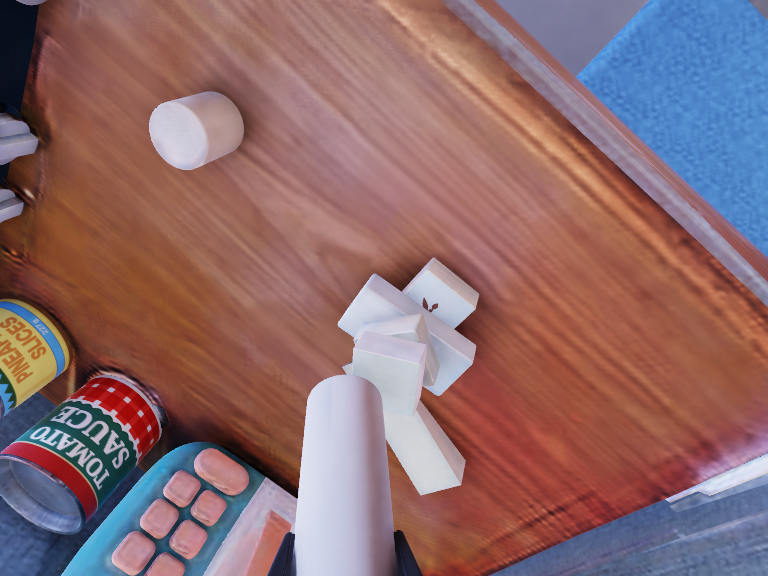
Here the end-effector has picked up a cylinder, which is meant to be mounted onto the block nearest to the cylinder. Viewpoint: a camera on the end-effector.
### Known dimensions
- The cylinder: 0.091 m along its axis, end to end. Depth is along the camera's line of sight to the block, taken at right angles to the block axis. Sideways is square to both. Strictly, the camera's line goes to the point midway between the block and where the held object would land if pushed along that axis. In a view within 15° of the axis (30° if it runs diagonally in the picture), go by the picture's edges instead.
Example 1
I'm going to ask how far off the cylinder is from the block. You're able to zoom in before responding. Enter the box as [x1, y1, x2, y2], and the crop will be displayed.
[60, 176, 460, 576]
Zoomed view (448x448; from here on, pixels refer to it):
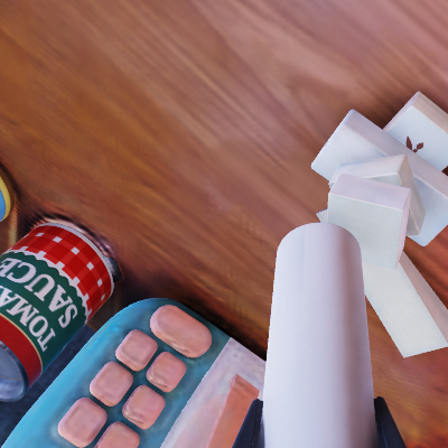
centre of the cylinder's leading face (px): (319, 254)
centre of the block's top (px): (362, 232)
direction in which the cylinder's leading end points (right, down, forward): [-0.08, -0.49, 0.87]
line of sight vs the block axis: 42.5°
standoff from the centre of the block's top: 16.7 mm
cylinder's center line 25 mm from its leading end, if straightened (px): (292, 305)
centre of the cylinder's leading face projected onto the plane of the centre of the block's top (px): (334, 225)
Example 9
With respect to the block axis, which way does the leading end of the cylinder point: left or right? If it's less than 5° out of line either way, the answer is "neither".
left
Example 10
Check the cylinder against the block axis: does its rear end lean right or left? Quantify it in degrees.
19.5° right
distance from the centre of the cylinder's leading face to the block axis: 11.5 mm
